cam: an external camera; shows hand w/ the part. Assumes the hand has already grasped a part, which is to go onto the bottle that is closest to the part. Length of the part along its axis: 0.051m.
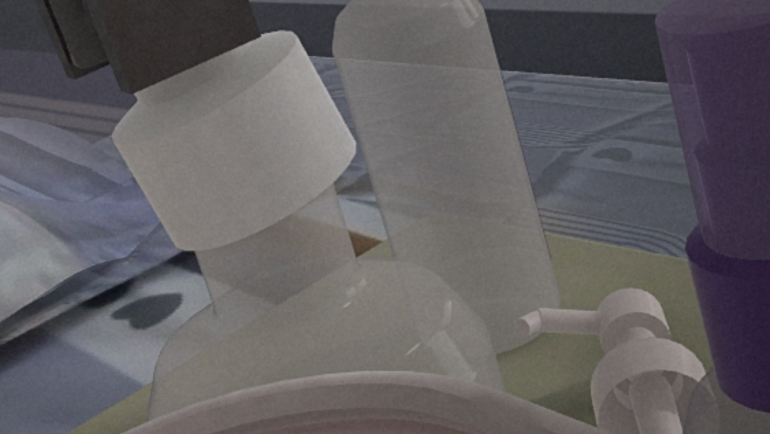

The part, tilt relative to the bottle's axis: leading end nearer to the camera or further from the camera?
nearer

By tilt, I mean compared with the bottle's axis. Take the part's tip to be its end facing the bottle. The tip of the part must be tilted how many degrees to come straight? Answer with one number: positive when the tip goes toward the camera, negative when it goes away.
-2°

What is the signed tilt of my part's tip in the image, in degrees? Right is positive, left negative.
9°

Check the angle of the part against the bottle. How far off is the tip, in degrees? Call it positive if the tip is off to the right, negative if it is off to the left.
+9°

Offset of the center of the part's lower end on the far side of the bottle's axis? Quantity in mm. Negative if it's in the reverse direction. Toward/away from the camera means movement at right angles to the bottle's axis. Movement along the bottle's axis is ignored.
-5.9

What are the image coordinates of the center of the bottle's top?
(286, 290)

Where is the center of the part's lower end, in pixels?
(264, 194)

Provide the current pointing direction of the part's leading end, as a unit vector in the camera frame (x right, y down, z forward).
[0.47, 0.85, 0.24]

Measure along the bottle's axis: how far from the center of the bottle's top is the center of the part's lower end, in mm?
15.4 mm

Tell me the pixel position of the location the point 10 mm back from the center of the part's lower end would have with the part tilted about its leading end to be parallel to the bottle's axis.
(240, 119)

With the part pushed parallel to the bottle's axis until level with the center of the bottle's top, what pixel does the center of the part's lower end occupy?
(300, 306)

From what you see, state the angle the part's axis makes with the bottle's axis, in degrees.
10
